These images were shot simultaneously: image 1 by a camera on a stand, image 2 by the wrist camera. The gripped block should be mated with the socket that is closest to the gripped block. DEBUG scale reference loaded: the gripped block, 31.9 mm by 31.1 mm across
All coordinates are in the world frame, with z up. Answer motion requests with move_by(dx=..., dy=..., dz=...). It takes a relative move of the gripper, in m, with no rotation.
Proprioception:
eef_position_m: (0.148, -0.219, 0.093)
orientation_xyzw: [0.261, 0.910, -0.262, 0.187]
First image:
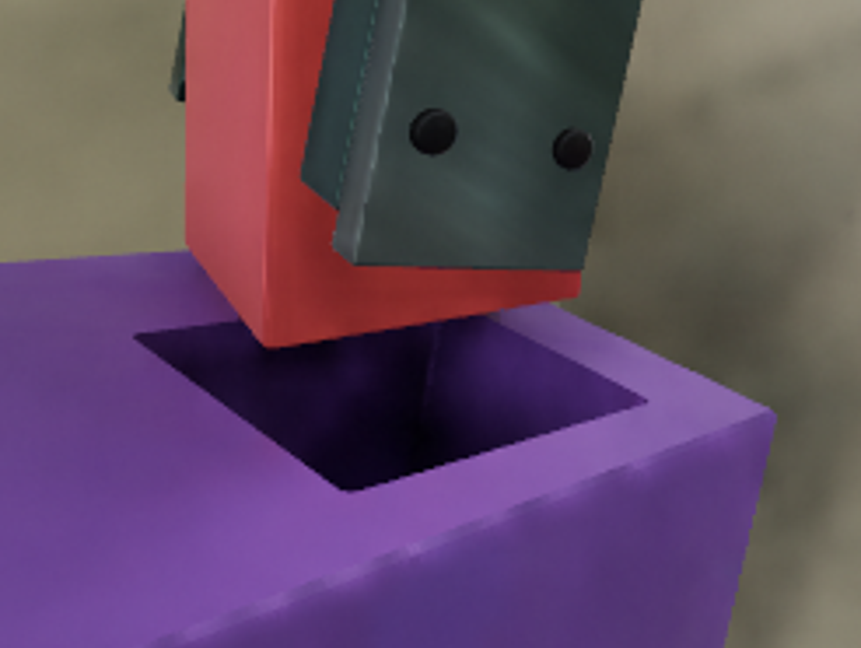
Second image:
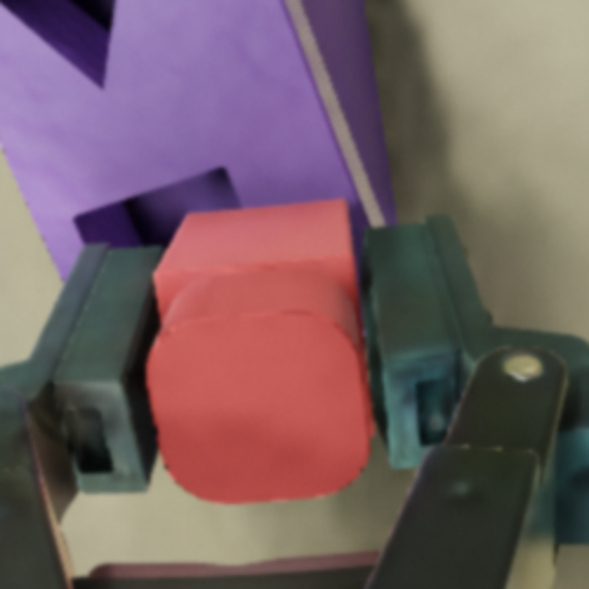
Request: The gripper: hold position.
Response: move_by(dx=0.000, dy=0.000, dz=0.000)
